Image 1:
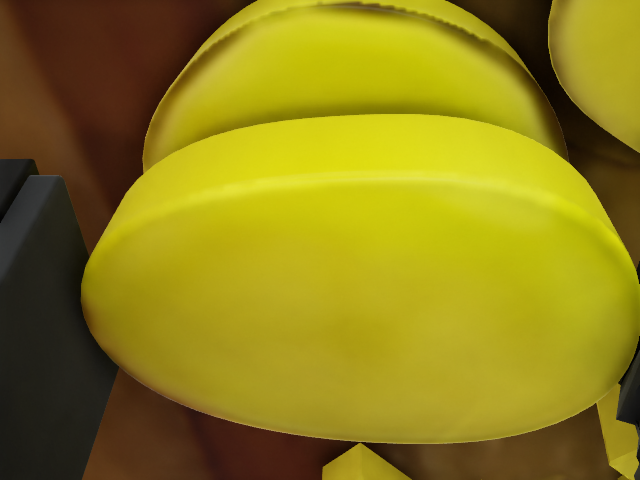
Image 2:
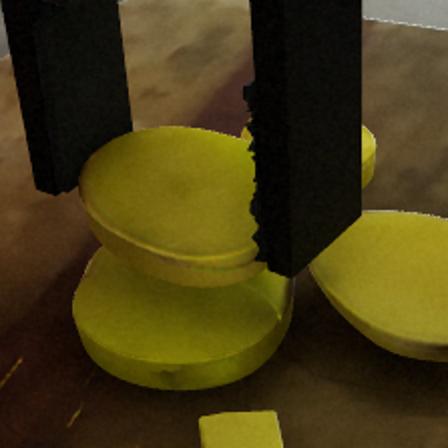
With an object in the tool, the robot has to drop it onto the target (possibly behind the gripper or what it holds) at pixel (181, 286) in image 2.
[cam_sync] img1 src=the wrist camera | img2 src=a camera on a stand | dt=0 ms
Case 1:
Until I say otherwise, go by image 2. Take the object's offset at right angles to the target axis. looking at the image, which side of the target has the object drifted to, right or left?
right
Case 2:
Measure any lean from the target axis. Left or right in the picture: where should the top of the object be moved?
Right
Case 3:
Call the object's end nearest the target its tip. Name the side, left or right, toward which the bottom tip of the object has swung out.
right
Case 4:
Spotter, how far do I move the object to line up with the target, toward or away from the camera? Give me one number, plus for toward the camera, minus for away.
+3.9 mm
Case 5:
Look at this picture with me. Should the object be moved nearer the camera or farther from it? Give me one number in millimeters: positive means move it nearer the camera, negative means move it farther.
+3.9 mm
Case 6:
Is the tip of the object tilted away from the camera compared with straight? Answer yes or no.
yes
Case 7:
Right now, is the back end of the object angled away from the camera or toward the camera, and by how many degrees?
Toward the camera, 4 degrees
